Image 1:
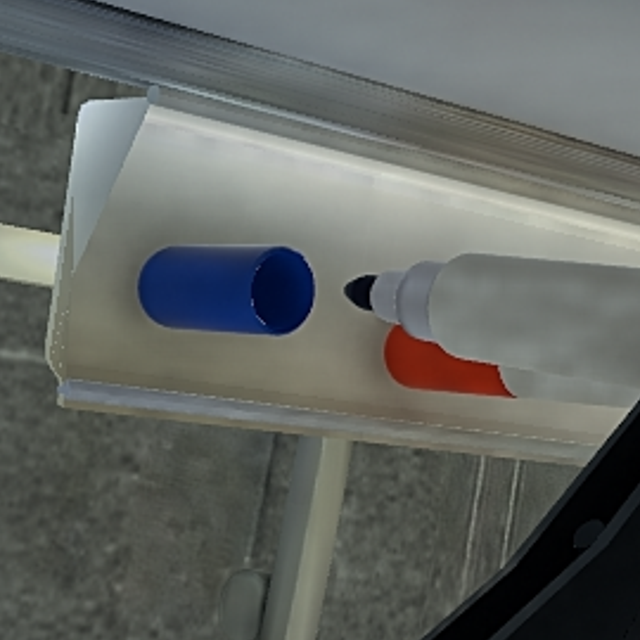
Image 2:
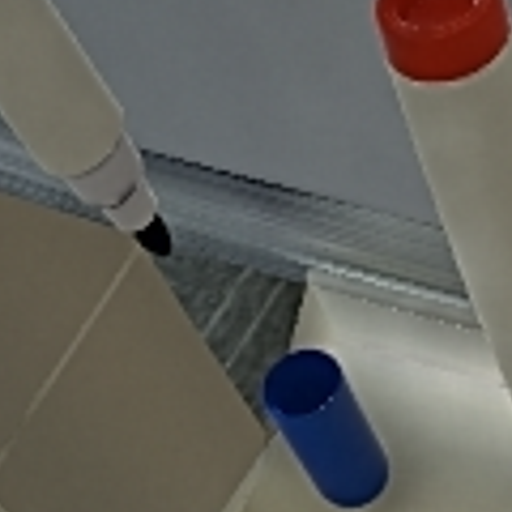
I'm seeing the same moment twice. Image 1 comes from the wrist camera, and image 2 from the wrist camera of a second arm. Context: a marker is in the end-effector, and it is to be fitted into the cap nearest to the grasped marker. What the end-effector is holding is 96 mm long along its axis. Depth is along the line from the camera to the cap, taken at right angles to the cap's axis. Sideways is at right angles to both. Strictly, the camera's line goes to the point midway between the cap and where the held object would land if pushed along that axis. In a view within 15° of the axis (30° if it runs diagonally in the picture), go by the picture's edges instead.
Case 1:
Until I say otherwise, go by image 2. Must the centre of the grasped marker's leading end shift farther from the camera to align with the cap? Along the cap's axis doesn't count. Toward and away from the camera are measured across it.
no
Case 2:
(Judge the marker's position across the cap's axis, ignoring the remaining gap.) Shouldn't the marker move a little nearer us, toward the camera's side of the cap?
Yes
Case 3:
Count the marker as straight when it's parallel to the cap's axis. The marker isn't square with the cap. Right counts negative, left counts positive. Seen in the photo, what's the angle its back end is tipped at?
5°
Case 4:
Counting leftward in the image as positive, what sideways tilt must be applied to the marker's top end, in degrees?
-5°
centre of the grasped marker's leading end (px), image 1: (348, 290)
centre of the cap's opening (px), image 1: (282, 290)
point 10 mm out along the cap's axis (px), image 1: (338, 294)
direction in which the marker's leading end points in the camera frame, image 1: [-0.68, -0.04, 0.74]
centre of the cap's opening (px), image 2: (301, 383)
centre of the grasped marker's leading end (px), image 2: (167, 253)
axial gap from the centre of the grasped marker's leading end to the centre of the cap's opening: 23 mm
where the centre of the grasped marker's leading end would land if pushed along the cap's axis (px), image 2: (236, 364)
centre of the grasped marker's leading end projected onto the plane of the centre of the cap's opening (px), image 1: (217, 280)
